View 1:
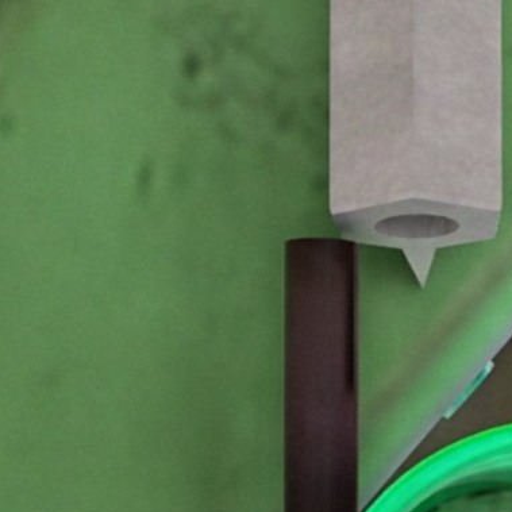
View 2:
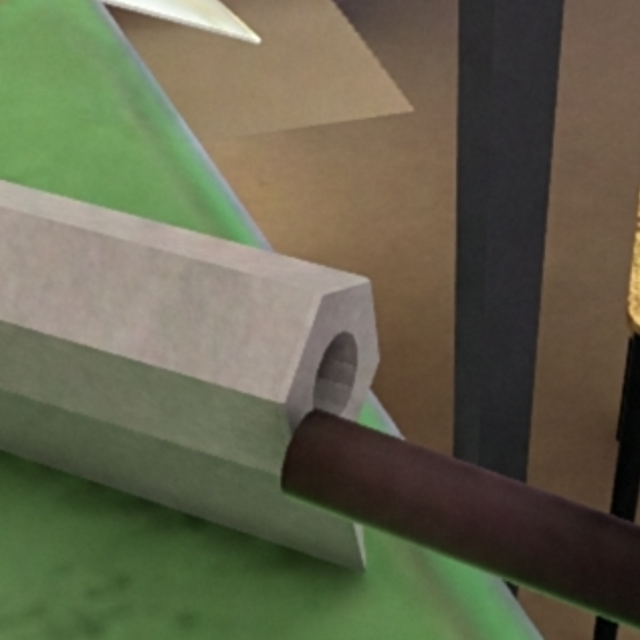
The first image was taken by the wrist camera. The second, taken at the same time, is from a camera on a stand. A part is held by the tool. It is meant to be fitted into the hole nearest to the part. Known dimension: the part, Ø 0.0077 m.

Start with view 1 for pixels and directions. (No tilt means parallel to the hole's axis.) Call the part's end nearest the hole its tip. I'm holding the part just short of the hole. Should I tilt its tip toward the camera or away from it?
Away from the camera.
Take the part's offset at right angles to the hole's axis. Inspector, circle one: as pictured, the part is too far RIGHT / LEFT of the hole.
Left
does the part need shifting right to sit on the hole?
yes
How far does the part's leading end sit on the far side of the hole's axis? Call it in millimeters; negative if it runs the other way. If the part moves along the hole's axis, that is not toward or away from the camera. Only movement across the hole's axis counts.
-0.4
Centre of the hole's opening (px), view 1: [416, 226]
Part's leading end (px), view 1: [320, 244]
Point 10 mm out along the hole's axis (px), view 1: [416, 326]
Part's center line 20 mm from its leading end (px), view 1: [320, 445]
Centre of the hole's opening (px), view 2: [335, 379]
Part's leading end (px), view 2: [303, 452]
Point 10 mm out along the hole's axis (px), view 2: [442, 410]
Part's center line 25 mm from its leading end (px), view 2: [593, 560]
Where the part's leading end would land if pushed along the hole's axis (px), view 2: [282, 446]
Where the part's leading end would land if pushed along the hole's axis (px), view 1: [320, 225]
